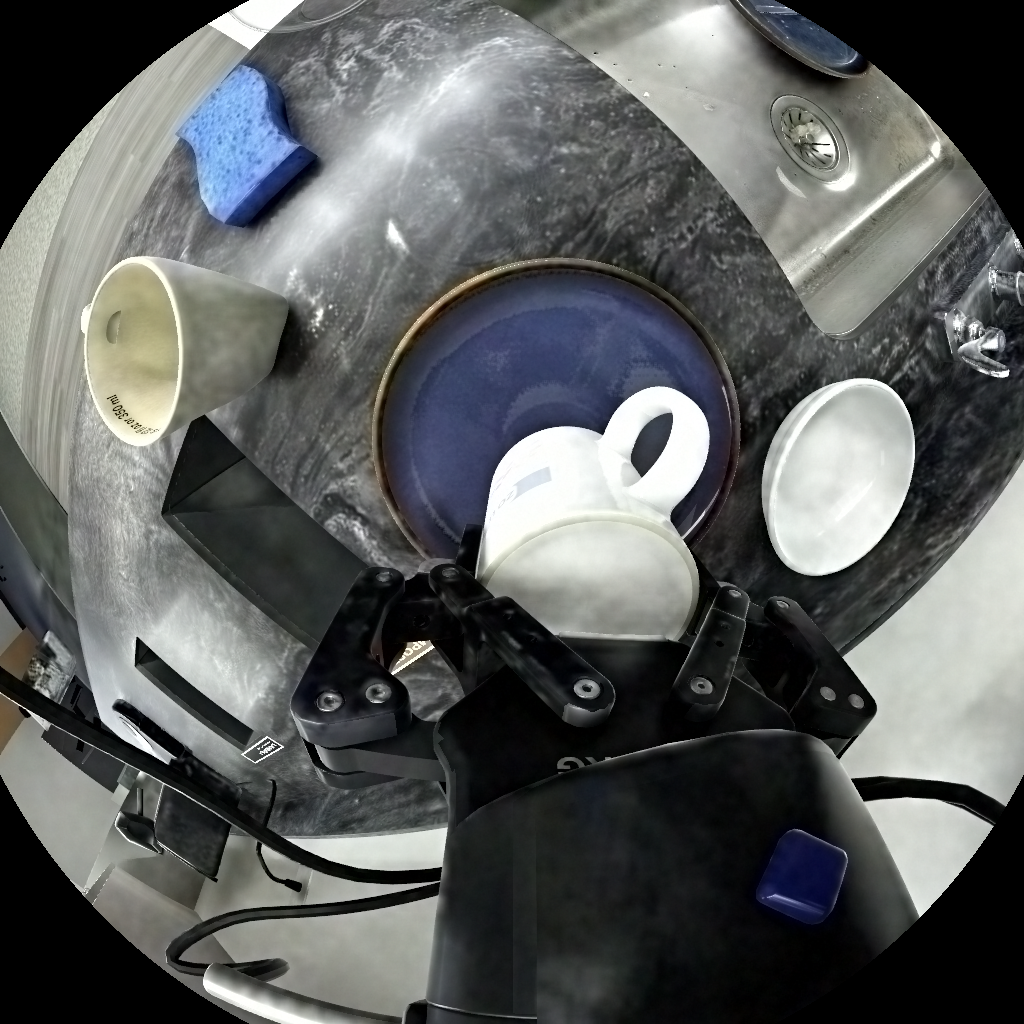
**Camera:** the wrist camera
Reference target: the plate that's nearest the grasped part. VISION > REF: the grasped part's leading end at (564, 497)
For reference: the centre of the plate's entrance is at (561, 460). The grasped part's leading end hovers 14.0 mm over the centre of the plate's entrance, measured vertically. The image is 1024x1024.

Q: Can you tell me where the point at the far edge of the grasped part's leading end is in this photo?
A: (575, 557)

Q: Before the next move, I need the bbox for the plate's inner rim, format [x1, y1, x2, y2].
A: [378, 264, 735, 606]

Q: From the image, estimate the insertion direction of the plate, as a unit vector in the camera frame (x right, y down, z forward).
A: [0.04, -0.47, 0.88]

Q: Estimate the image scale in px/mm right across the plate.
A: 1.8

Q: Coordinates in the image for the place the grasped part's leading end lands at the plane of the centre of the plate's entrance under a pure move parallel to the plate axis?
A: (562, 487)

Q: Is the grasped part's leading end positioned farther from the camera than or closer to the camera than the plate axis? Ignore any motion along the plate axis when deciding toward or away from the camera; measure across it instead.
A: Farther

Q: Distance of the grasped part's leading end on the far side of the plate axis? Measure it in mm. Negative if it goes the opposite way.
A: 16

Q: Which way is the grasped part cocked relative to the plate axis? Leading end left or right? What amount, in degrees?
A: 1.1° left

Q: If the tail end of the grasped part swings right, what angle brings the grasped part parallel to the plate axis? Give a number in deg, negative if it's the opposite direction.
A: -1.1
